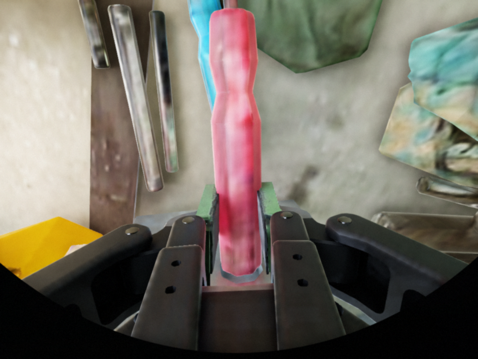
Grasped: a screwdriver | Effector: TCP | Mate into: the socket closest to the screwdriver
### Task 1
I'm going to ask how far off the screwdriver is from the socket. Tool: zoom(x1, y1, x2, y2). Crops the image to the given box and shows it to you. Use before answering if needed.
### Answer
zoom(140, 120, 340, 320)
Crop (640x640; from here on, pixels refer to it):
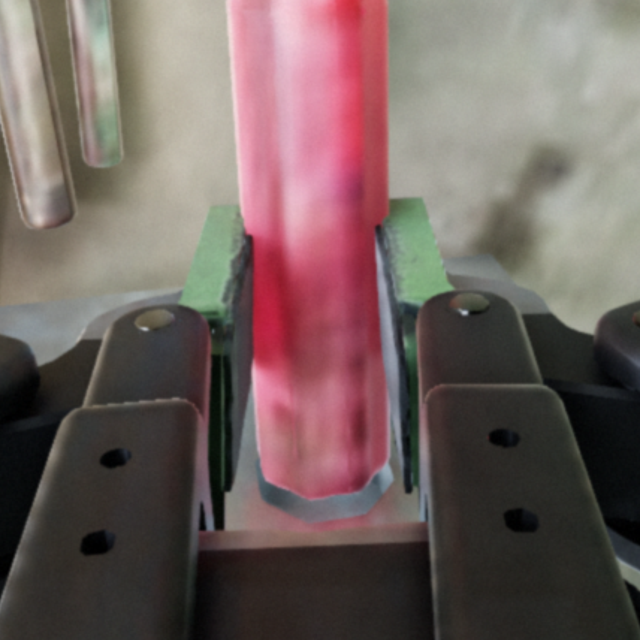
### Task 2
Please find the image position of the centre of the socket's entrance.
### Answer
(323, 470)
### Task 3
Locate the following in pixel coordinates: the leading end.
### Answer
(323, 462)
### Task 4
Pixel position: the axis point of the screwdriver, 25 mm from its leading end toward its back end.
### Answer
(317, 338)
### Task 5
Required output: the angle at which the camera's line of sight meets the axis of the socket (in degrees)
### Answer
48°
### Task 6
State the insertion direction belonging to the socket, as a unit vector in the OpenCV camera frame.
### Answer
[0.02, 0.92, 0.39]
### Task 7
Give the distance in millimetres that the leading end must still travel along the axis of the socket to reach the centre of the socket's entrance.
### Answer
3.1 mm
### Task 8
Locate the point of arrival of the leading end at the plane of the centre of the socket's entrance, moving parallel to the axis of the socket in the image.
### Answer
(323, 476)
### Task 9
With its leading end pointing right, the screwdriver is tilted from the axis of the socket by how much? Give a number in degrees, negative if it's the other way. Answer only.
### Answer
1
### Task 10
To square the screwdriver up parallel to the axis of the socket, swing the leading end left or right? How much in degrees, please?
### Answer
Left, 1°
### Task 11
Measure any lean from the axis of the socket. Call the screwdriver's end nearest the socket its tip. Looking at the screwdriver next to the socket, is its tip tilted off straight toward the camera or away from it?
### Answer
Its tip is tilted off toward the camera.
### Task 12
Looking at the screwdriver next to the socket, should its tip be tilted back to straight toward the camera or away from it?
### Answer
Its tip should be tilted back away from the camera.
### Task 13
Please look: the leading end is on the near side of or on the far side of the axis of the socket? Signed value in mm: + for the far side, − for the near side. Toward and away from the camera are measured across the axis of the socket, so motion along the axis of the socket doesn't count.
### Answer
-1.6
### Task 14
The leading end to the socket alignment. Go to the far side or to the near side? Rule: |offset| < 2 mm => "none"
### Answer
none
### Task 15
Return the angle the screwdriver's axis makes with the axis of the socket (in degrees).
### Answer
4°
